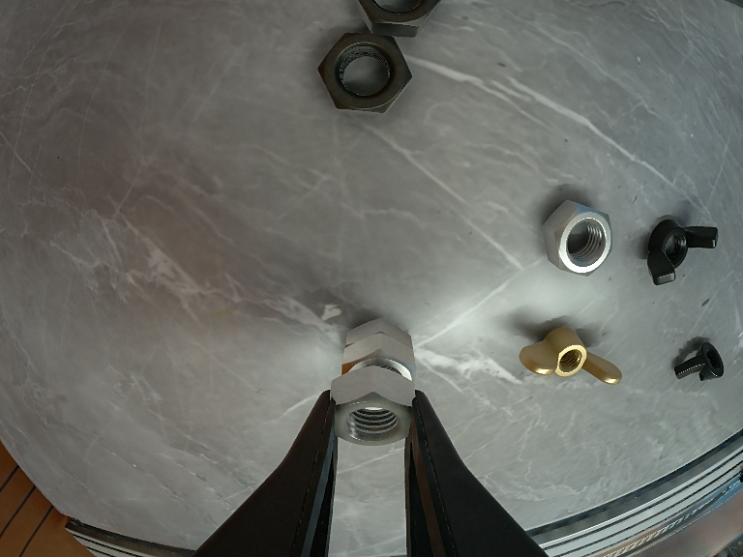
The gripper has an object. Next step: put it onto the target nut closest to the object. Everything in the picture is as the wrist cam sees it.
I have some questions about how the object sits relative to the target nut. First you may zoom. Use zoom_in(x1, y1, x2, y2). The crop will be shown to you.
zoom_in(320, 300, 490, 470)
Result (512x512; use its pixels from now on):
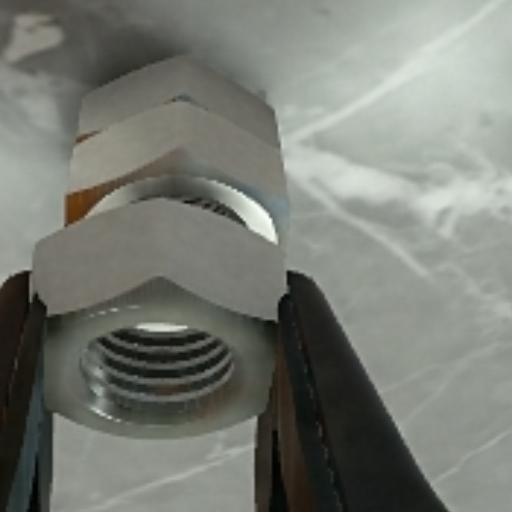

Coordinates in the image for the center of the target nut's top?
x=175, y=259

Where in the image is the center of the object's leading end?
x=157, y=281

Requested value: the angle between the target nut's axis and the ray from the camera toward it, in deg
38

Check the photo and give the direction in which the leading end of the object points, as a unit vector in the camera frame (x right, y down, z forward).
[0.01, -0.53, 0.85]

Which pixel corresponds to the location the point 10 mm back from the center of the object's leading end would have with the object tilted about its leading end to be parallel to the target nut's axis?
x=156, y=348

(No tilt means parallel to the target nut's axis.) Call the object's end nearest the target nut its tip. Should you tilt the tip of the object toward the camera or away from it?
away

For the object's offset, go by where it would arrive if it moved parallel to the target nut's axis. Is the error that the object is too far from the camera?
No

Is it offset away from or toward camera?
Toward
